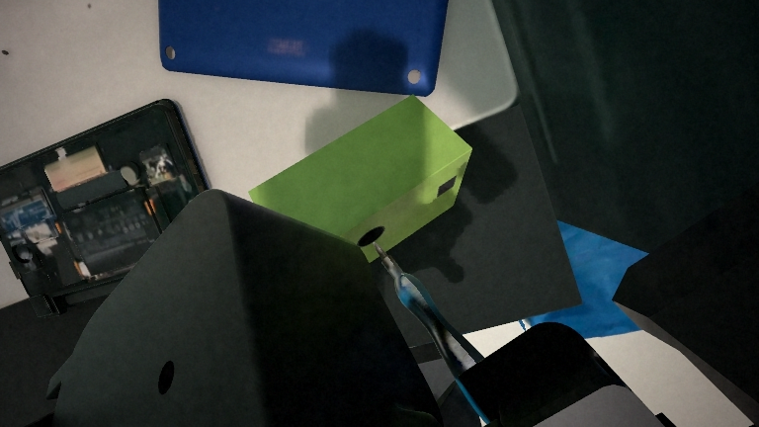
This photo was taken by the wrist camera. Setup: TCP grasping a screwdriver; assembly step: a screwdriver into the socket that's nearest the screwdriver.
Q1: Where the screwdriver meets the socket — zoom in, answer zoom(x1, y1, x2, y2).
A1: zoom(320, 190, 470, 340)
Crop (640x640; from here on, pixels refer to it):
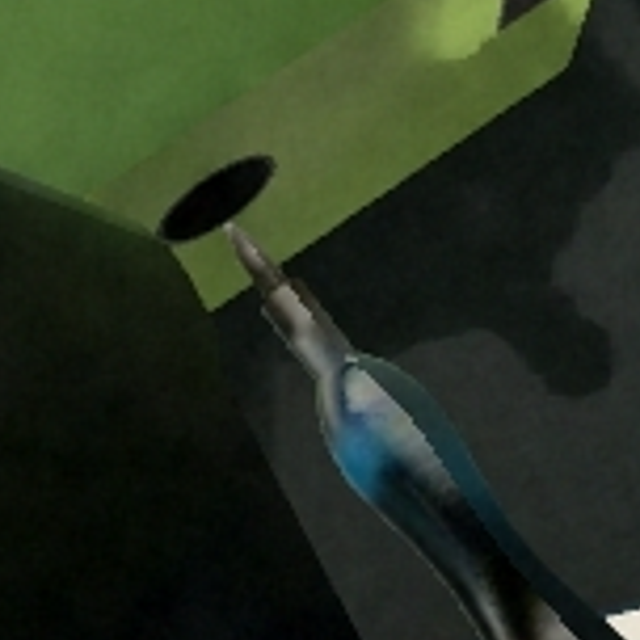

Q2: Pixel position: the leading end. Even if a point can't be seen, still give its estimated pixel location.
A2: [227, 223]

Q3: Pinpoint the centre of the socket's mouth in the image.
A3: [216, 201]

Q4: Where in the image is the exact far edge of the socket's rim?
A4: [228, 218]

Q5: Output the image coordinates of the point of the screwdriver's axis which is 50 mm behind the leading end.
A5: [478, 555]

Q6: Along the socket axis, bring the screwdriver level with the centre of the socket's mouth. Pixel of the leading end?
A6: [210, 199]

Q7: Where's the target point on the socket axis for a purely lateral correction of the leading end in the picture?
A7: [233, 225]

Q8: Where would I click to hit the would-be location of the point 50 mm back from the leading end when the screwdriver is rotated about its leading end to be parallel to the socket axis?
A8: [467, 567]

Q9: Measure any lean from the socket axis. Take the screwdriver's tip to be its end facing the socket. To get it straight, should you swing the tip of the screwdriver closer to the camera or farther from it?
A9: farther

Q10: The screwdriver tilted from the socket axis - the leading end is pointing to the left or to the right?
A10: left
